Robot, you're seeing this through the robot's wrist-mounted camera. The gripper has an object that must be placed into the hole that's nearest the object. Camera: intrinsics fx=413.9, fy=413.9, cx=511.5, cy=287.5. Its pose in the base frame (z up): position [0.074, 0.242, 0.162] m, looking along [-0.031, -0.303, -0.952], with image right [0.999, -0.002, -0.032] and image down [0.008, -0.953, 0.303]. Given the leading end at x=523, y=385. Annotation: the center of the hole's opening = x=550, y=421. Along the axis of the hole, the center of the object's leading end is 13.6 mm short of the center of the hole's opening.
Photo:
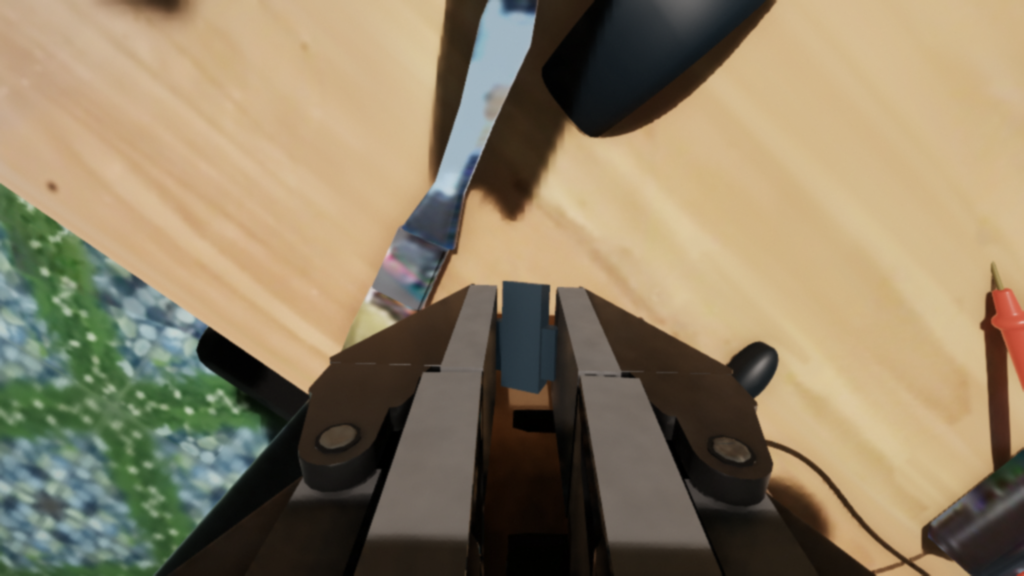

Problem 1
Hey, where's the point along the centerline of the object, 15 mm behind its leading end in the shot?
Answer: x=525, y=321
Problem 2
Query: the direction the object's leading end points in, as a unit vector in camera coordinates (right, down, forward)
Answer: [-0.02, 0.98, 0.18]
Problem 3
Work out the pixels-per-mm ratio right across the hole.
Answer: 4.0
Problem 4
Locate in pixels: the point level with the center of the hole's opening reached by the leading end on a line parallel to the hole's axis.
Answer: x=522, y=436
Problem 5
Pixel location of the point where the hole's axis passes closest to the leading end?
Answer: x=553, y=372
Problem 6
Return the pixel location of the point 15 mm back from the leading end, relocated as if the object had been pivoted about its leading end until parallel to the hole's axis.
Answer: x=525, y=324
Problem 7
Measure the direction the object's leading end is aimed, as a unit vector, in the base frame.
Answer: [-0.02, -0.99, 0.13]
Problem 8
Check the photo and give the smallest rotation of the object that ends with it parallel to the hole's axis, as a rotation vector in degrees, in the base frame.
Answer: [7, 0, 0]
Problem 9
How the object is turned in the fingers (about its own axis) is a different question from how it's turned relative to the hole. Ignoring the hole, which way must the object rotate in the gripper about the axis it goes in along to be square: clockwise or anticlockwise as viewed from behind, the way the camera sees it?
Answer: anticlockwise
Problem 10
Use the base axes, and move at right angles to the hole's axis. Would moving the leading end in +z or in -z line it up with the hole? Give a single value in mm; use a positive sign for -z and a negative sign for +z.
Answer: 6.3
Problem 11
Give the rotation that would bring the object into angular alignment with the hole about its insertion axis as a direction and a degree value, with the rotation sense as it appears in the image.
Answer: anticlockwise 24 deg
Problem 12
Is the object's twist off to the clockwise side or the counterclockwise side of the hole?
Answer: clockwise
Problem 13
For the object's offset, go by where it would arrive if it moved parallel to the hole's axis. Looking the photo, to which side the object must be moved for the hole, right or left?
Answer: Right
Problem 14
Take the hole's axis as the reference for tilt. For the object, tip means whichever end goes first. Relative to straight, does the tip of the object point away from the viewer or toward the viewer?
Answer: toward
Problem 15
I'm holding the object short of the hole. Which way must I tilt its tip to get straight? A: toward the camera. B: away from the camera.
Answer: B
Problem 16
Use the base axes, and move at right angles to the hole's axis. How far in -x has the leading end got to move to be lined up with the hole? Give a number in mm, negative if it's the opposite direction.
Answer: -7.0
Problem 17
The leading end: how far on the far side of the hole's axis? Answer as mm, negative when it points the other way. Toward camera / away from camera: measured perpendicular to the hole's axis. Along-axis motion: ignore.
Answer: -6.7
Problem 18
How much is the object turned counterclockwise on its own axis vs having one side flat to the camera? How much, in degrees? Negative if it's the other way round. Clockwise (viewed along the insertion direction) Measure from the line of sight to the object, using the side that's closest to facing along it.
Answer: -23
